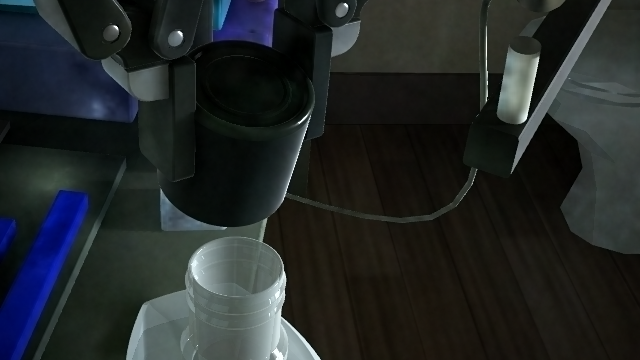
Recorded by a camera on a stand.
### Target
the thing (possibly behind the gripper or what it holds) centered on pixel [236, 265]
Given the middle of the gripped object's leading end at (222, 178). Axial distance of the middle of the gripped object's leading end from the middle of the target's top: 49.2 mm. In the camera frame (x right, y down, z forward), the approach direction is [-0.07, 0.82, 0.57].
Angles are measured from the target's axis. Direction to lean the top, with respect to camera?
Away from the camera.

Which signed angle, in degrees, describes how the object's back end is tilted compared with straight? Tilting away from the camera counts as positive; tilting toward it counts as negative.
-12°

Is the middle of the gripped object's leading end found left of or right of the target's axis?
left

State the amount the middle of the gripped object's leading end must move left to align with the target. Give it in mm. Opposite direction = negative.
-5.4

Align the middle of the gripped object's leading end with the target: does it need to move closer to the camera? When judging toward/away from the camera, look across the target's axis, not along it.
no

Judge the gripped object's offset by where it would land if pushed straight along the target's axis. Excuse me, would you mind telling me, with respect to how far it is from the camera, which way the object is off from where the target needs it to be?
Too near the camera

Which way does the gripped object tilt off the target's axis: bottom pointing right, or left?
left
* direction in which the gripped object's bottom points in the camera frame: [-0.24, 0.67, 0.70]
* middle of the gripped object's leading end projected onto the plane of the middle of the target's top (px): (220, 294)
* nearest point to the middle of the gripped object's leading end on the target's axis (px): (239, 151)
